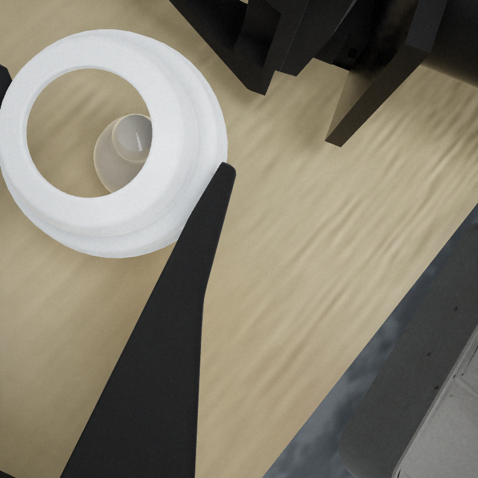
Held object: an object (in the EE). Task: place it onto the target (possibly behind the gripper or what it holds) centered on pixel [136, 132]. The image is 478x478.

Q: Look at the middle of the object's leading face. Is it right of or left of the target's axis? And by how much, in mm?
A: Left, 4.6 mm
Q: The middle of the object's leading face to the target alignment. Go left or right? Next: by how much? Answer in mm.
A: Right, 4.6 mm
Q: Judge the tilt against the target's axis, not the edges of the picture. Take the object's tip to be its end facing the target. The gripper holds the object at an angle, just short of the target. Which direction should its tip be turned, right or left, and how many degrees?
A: Left, 12 degrees
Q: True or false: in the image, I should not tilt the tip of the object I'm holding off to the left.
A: False
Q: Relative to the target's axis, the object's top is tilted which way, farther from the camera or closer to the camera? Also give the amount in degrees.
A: Closer, 8 degrees
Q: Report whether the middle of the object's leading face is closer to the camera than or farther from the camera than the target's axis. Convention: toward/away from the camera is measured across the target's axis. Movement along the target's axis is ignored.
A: Closer
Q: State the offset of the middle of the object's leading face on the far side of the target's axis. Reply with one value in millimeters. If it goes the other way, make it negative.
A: -5.5
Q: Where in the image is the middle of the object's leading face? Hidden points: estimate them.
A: [118, 147]
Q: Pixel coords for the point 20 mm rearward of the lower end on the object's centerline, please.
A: [92, 135]
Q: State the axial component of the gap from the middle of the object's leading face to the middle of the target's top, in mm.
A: 6.6 mm
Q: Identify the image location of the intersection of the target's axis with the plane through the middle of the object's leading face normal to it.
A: [135, 123]
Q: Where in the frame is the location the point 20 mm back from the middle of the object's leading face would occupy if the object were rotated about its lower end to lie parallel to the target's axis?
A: [113, 119]
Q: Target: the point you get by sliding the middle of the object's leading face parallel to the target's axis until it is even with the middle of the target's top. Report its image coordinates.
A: [119, 155]
